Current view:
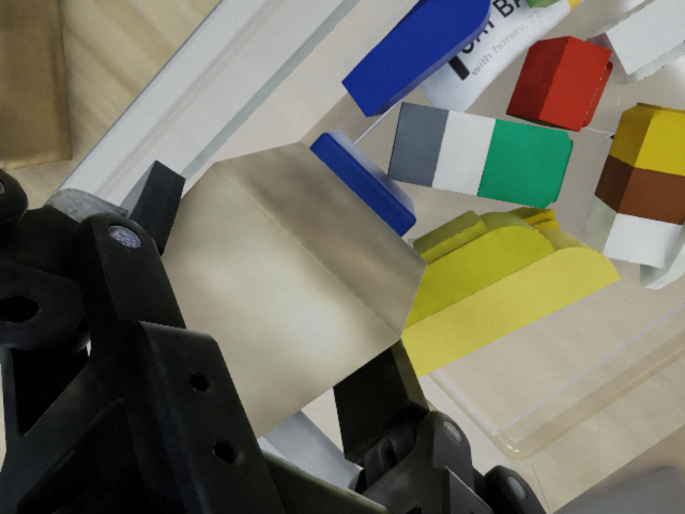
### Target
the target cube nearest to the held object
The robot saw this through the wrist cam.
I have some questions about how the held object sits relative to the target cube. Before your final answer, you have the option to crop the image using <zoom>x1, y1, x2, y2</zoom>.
<zoom>140, 40, 530, 430</zoom>
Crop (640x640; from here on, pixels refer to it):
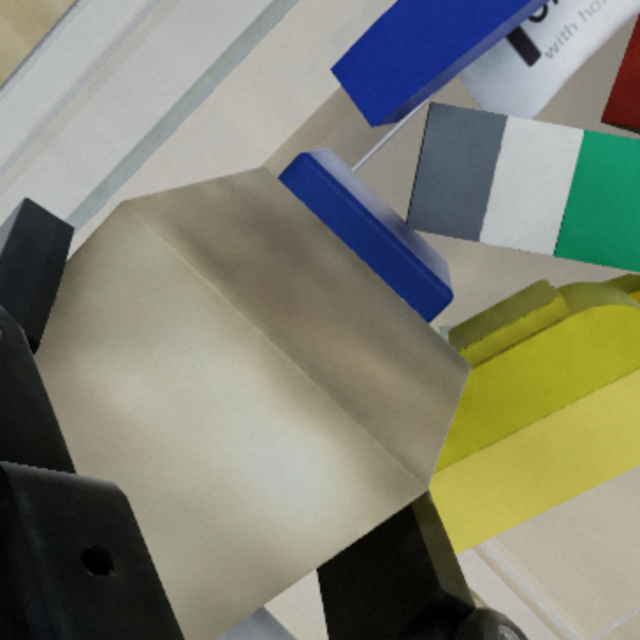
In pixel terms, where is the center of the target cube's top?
(308, 299)
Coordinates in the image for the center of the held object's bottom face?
(265, 356)
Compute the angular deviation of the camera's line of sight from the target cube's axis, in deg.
13.4°
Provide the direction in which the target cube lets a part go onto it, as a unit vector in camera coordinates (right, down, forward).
[0.10, -0.26, 0.96]
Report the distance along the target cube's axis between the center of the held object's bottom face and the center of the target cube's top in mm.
Hard to tell from nearly end-on: about 35 to 57 mm. A side view would settle it.
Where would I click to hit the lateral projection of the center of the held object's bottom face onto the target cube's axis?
(275, 350)
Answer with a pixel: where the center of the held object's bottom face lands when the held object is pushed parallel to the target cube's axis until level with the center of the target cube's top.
(300, 304)
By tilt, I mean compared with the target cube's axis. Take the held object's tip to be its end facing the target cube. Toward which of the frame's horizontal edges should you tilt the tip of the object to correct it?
Toward the bottom edge
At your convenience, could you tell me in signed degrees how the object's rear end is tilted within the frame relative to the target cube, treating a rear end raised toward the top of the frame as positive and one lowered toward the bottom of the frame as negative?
-4.4°
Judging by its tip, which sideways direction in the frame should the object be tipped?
Left
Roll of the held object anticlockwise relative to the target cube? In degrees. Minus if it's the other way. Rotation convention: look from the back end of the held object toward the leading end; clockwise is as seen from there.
-4.2
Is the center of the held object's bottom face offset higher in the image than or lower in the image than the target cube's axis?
Lower
